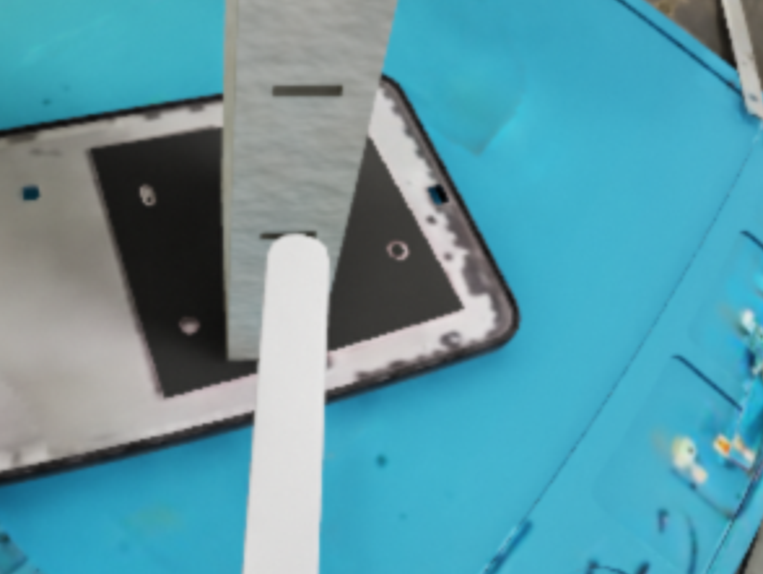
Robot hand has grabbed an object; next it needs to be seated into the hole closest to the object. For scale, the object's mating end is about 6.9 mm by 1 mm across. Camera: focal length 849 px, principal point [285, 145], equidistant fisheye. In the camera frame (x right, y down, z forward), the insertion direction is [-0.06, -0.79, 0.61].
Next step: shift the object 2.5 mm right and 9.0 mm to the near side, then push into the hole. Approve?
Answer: No. Tilt the object's tail end 7° right, pivoting on its leading end. Then make that move, and guide it straight in.
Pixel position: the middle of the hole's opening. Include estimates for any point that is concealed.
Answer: [307, 90]
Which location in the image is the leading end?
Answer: [299, 235]
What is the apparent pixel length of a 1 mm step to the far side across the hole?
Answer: 5.9
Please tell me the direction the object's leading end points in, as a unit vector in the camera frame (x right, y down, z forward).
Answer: [0.05, -0.81, 0.58]
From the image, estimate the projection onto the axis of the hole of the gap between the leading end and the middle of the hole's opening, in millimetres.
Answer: 13.1
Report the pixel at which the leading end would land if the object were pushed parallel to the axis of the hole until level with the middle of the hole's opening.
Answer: [291, 142]
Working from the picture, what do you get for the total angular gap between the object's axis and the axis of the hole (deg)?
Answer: 7
